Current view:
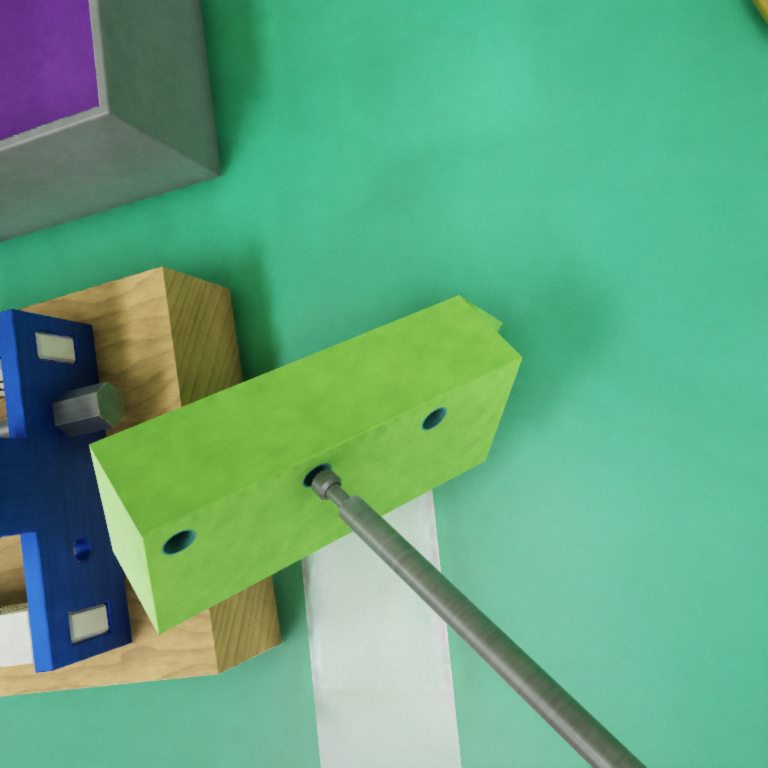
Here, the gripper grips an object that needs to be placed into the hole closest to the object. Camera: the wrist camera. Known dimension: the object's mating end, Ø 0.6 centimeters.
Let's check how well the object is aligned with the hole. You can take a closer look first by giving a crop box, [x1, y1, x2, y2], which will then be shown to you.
[250, 400, 430, 580]
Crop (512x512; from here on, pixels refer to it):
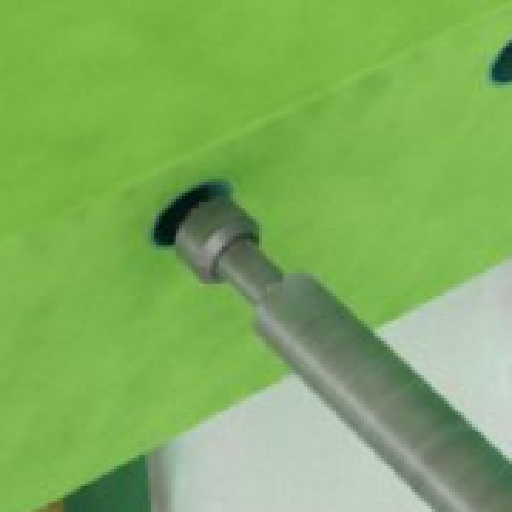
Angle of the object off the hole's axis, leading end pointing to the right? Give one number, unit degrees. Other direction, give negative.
-8
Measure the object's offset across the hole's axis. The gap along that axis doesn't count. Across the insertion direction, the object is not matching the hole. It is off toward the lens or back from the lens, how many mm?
Toward the lens, 2 mm.
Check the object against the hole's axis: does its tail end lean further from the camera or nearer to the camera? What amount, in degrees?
Nearer, 7°
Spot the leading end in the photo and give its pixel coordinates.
(200, 223)
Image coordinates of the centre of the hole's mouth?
(191, 214)
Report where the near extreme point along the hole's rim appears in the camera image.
(178, 198)
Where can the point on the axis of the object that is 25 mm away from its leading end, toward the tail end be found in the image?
(418, 434)
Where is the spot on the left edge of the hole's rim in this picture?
(155, 241)
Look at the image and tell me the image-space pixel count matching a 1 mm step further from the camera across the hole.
6.1
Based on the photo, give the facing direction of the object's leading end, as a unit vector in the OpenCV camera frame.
[-0.64, -0.51, 0.58]
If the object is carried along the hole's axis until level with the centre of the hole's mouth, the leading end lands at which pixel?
(186, 204)
